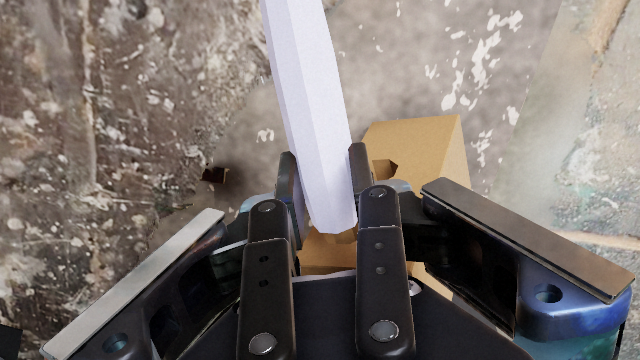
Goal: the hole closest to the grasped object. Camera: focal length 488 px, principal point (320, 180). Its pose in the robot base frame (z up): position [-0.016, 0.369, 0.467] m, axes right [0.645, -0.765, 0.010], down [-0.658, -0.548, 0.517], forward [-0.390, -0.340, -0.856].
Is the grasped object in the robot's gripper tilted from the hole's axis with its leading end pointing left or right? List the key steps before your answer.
Leading end at (336, 220)
50 mm back along its center line: (312, 107)
If it were straight, that would be at (299, 112)
The difference has a component of 13.8 px right
At about 2.75 px/mm, that's 13.8 / 2.75 = 5.0 mm
Its tail end leans asin(5.0 / 50) = 6° that way, so its leading end points left
So: left
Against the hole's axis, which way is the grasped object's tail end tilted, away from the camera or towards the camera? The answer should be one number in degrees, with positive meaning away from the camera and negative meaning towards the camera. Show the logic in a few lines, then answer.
Leading end at (336, 220)
50 mm back along its center line: (312, 107)
If it were straight, that would be at (299, 112)
The difference has a component of 1.9 px away from the camera
At about 1.02 px/mm, that's 1.9 / 1.02 = 1.9 mm
Its tail end leans asin(1.9 / 50) = 2° that way, so its leading end points towards the camera
So: 2
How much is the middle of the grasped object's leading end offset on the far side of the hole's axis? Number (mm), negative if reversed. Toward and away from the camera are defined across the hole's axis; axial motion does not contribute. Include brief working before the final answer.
Leading end at (336, 220), hole at (347, 226)
Gap along the axis ≈ 11.4 mm
Pushed straight in, it lands at (343, 240)
Its miss has a component of 12.3 px towards the camera
Scale that way ≈ 1.39 px/mm
Offset = 12.3 / 1.39 = 8.8 mm
So: -8.8
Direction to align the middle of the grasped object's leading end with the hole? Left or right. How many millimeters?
right, 3.7 mm
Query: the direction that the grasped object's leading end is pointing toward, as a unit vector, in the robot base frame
[-0.63, -0.78, 0.05]
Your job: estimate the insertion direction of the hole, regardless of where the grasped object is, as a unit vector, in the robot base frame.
[-0.55, -0.83, 0.00]
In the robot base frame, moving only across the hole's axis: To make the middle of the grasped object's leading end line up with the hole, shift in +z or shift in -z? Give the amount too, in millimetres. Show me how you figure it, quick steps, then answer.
Move right ≈ 3.7 mm, along [0.83, -0.55, -0.14]
Move away from the camera ≈ 8.9 mm, along [-0.12, 0.08, -0.99]
z: 3.7 × -0.14 + 8.9 × -0.99 = -9.3 mm
So: -z, 9.3 mm
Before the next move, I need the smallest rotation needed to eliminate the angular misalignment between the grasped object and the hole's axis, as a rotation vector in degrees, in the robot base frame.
[2, -2, 5]
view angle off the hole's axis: 54°
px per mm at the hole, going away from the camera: 1.3
